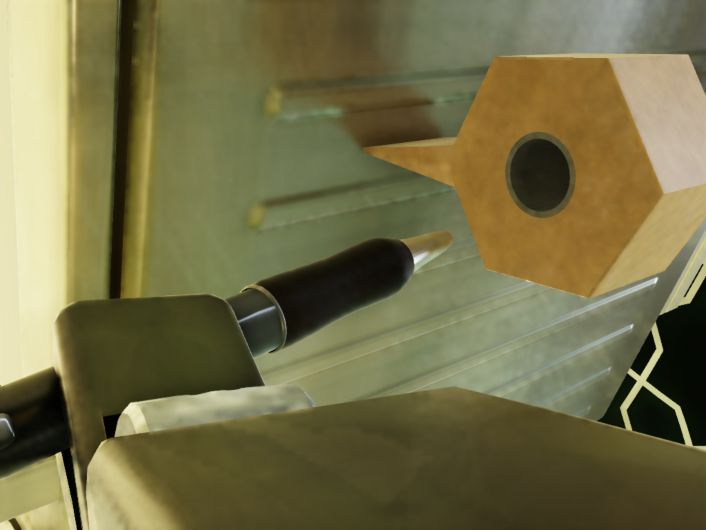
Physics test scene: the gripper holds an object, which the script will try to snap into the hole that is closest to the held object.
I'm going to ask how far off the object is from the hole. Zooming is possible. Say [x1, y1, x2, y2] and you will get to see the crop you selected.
[210, 20, 630, 440]
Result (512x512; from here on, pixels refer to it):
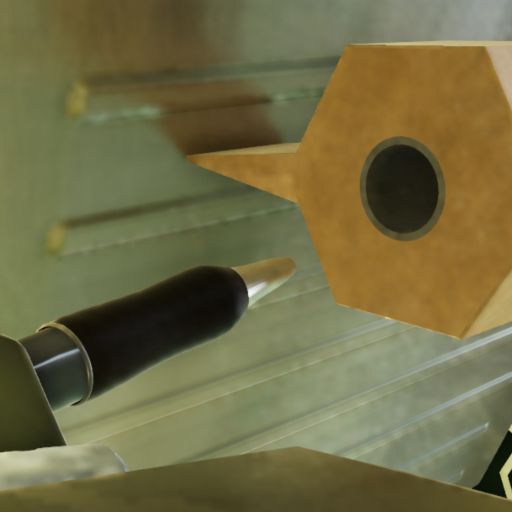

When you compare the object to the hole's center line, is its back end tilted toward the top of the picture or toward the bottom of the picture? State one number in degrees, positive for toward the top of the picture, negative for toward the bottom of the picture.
-6

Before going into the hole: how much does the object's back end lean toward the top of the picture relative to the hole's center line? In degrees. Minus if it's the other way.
-6

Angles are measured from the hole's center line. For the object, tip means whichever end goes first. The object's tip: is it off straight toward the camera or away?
Away, by 7°.

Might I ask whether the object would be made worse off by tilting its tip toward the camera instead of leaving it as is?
No

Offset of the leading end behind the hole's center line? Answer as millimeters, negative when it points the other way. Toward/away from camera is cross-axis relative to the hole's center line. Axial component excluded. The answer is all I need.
11.1

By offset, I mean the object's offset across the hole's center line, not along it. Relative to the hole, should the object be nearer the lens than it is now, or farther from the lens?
Nearer
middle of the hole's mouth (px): (400, 189)
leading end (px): (289, 265)
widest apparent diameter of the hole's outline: 89 px
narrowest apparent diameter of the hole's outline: 72 px
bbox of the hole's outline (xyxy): [365, 144, 438, 233]
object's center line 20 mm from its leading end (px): (208, 300)
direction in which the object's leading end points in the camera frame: [0.66, -0.28, 0.70]
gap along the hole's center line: 16.8 mm
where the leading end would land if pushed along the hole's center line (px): (358, 249)
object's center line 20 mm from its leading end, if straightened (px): (193, 289)
